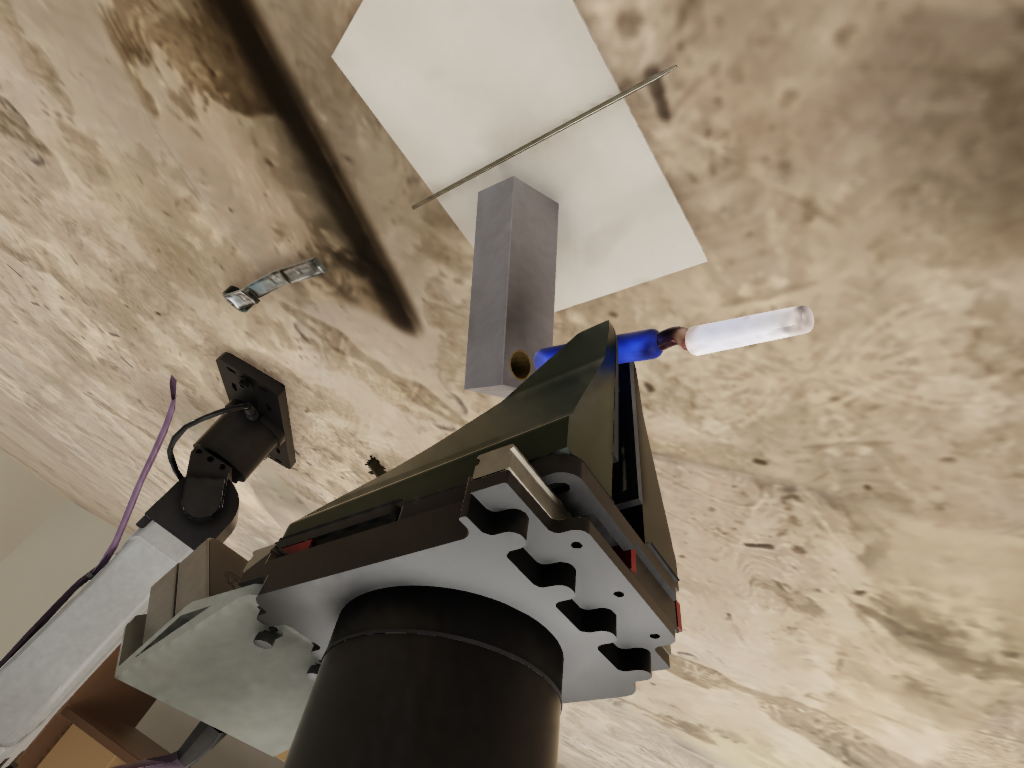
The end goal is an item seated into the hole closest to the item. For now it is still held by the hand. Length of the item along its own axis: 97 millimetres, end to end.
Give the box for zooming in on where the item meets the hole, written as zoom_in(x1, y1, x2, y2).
zoom_in(470, 310, 570, 410)
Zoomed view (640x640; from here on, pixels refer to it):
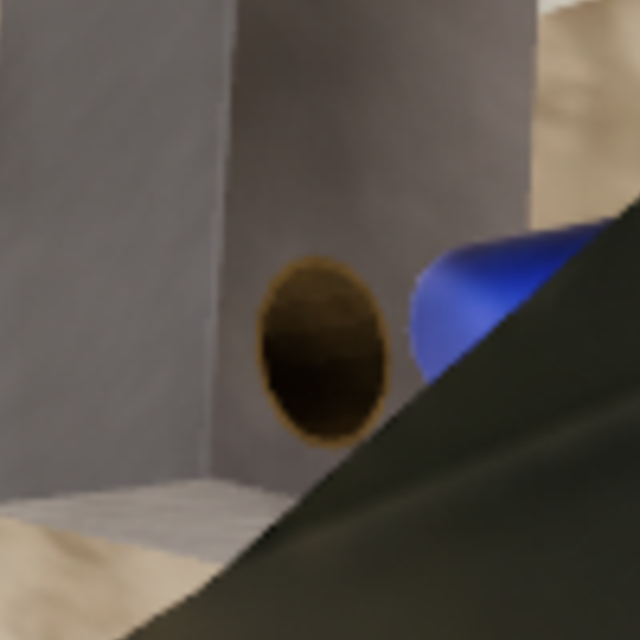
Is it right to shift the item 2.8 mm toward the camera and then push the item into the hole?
No. That move goes the wrong way. Shift the item 2.8 mm away from the camera. Then guide it straight in.
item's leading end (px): [441, 334]
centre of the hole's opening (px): [324, 352]
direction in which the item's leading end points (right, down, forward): [-0.72, 0.11, 0.69]
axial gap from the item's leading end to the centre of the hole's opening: 12.0 mm
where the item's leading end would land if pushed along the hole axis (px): [294, 356]
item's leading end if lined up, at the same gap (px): [471, 331]
